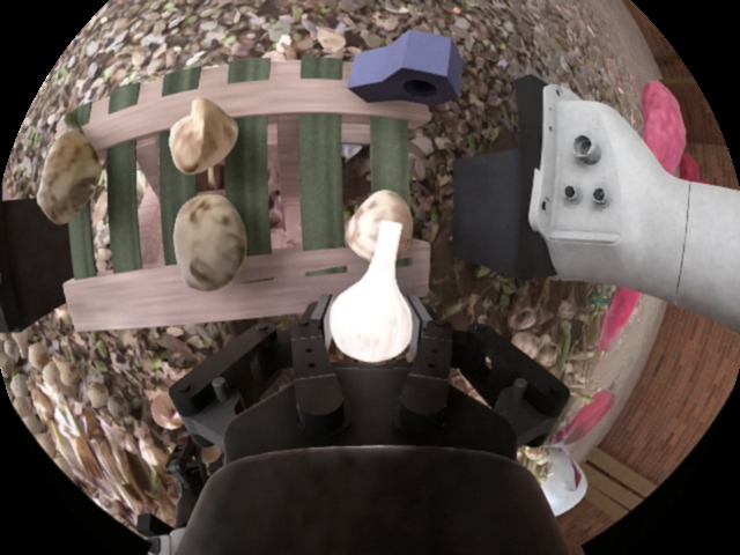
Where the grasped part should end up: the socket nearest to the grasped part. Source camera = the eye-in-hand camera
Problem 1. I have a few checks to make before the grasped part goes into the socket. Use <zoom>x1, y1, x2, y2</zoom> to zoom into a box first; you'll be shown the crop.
<zoom>230, 30, 550, 350</zoom>
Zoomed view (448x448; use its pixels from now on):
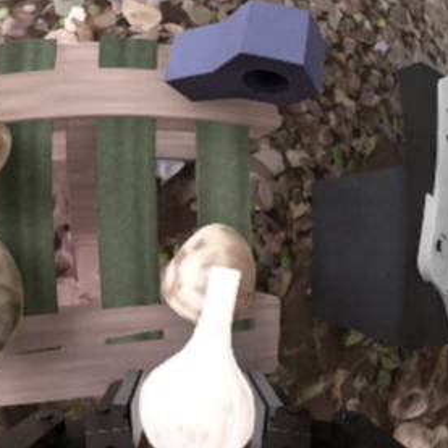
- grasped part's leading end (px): [226, 267]
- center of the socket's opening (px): [265, 82]
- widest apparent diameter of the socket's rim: 48 px
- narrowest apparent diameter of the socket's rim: 22 px
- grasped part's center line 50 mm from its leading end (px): [201, 393]
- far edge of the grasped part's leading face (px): [226, 267]
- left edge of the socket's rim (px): [241, 78]
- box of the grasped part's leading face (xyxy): [211, 265, 241, 270]
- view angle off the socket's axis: 60 degrees
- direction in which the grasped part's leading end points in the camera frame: [0.19, -0.96, -0.22]
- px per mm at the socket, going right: 2.5
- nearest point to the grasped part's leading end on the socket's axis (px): [232, 269]
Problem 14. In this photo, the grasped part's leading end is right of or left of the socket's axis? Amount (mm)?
left, 2 mm
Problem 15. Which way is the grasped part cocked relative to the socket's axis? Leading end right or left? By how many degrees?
0 degrees
